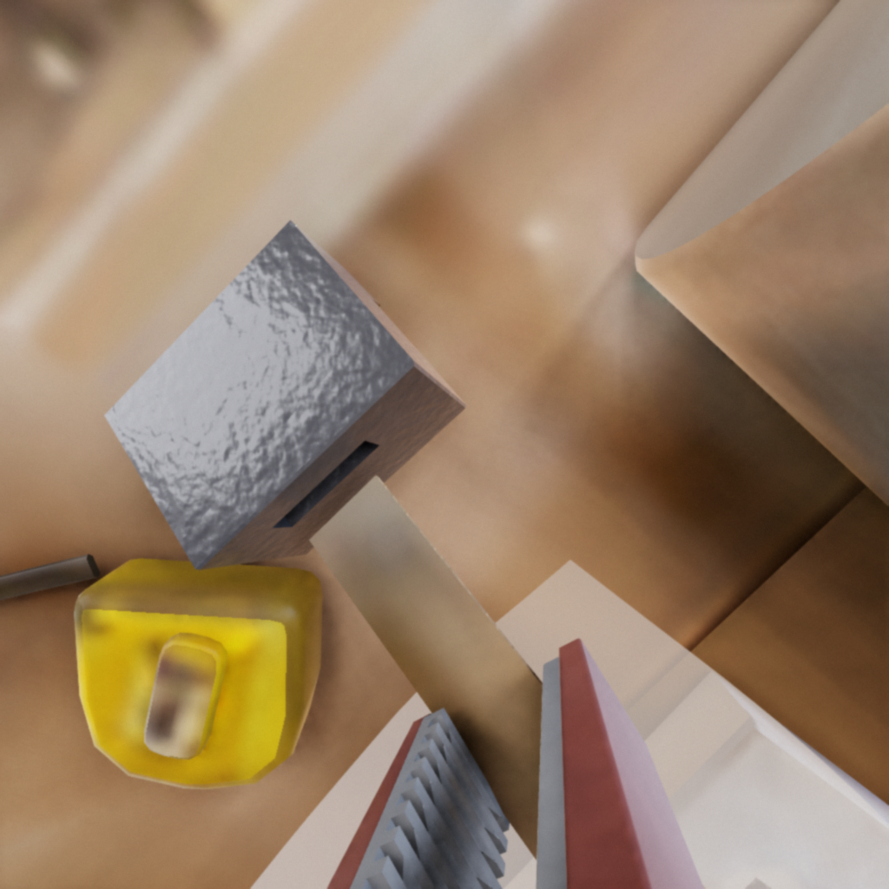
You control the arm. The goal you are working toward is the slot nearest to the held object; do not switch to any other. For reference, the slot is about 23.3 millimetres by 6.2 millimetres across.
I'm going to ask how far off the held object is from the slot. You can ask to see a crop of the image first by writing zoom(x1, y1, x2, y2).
zoom(120, 339, 670, 889)
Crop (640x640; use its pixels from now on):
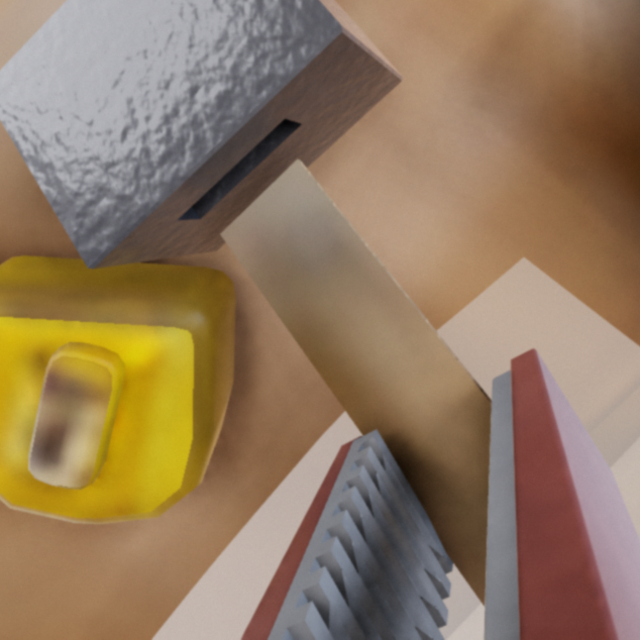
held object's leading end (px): x=259, y=197
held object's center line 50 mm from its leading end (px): x=470, y=478
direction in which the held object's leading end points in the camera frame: [-0.63, -0.73, 0.28]
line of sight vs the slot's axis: 69°
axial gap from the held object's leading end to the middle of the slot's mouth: 4 mm
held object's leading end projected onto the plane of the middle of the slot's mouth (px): x=245, y=177
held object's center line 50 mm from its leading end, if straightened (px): x=467, y=482

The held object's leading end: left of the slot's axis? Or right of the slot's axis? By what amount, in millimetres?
0 mm

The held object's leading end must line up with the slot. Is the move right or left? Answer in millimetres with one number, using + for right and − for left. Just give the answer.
0

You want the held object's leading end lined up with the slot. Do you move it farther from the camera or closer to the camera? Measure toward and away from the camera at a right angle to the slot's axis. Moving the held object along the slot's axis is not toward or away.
closer

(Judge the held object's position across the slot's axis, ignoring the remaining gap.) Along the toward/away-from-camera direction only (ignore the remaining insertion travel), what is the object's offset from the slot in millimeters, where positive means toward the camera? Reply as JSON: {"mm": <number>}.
{"mm": -4}

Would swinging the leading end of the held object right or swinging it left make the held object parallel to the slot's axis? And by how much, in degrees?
right, 1°

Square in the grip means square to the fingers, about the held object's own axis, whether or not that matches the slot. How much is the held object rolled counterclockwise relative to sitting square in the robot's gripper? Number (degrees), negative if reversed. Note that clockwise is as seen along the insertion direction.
1
